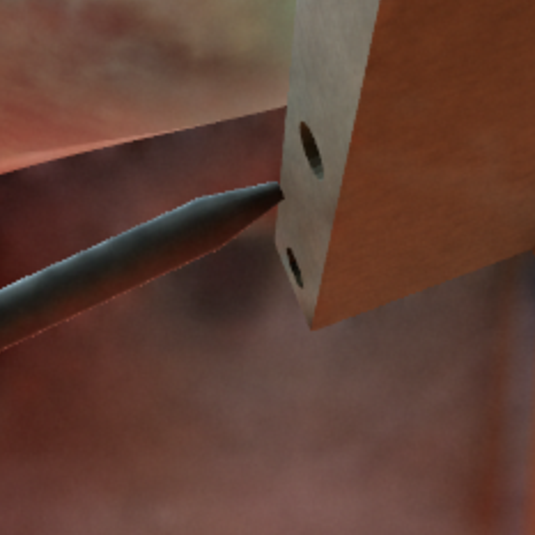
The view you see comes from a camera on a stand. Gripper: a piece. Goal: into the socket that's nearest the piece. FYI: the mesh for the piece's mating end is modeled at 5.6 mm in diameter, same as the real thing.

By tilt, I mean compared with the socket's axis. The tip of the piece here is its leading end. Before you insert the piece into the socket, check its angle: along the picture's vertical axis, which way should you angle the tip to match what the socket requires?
Down

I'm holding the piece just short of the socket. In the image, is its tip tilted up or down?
Up

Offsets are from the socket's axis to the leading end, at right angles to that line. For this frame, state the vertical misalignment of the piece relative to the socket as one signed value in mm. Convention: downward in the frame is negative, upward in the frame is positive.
-2.8 mm

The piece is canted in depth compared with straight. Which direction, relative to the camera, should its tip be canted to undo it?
Away from the camera

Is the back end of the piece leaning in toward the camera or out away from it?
away

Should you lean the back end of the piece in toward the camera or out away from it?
toward

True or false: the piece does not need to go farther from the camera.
True

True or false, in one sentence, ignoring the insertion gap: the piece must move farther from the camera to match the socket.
False, it must not move farther from the camera.

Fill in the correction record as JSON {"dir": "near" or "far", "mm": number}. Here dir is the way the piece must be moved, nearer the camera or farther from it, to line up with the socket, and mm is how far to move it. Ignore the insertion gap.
{"dir": "near", "mm": 5.4}
